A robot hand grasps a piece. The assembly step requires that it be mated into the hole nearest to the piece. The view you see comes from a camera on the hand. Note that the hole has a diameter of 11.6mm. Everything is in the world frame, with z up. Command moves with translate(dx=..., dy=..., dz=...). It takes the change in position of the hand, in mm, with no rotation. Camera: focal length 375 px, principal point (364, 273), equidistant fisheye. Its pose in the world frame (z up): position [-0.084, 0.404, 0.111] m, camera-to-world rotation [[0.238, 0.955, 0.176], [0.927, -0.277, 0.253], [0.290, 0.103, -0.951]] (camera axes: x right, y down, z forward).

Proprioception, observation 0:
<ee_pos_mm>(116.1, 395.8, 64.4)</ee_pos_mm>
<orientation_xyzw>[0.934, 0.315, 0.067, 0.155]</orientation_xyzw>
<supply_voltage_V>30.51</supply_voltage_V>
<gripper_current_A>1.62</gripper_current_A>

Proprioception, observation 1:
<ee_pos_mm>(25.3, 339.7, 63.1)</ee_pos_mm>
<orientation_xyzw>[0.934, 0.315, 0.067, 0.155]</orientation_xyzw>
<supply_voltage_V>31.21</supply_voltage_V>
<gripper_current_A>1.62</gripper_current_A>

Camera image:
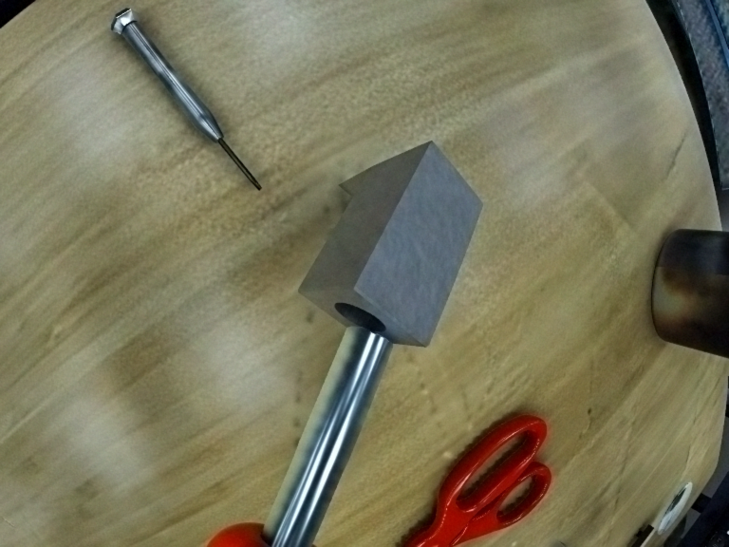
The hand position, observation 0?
(116.1, 395.8, 64.4)

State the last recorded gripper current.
1.62 A
